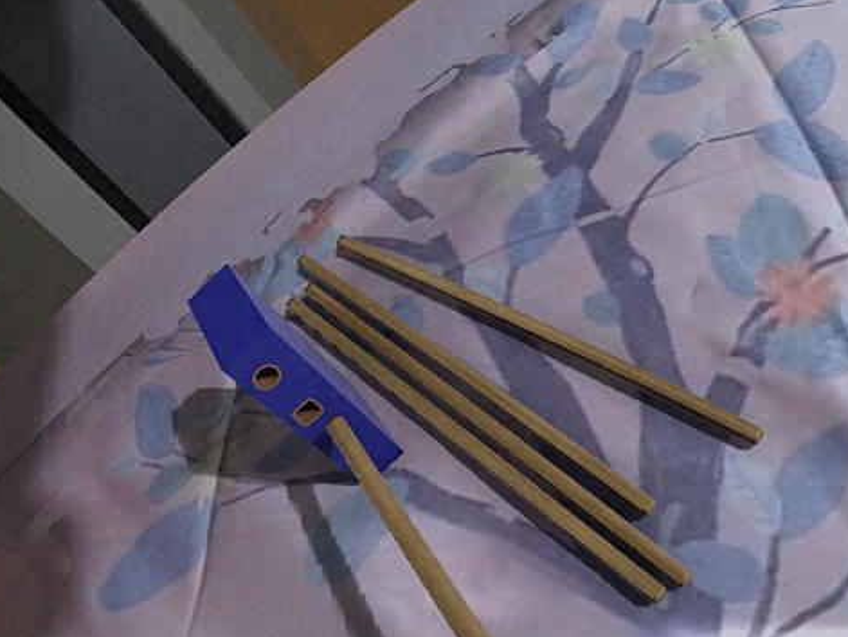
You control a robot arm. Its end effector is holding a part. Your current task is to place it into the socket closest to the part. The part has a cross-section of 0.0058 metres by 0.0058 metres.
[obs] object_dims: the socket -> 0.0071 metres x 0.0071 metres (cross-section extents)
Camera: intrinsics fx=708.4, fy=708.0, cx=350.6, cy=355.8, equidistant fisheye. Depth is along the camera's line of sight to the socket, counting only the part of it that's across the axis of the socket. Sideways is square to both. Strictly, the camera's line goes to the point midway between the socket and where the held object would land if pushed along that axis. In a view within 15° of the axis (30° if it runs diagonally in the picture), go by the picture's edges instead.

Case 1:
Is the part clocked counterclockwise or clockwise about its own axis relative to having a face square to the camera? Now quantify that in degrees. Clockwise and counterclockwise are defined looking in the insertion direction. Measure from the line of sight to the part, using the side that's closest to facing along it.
Hard to tell from this view: probably between 8° clockwise and 23° counterclockwise. A closer look or another angle would help.
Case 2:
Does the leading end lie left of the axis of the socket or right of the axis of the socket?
right
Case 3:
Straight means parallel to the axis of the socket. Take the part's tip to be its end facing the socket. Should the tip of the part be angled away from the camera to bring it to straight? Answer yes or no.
no
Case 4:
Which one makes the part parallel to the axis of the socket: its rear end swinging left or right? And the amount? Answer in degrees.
1° right
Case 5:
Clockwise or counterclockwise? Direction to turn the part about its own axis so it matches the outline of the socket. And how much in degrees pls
Hard to tell from this view: somewhere between 3° counterclockwise and 33° counterclockwise. A closer look or another angle would help.
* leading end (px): (334, 423)
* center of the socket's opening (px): (308, 412)
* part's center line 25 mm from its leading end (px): (367, 473)
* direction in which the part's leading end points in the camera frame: [-0.36, -0.47, 0.81]
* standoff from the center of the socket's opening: 10 mm
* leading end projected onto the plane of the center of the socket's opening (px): (322, 404)
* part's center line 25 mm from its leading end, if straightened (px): (371, 476)
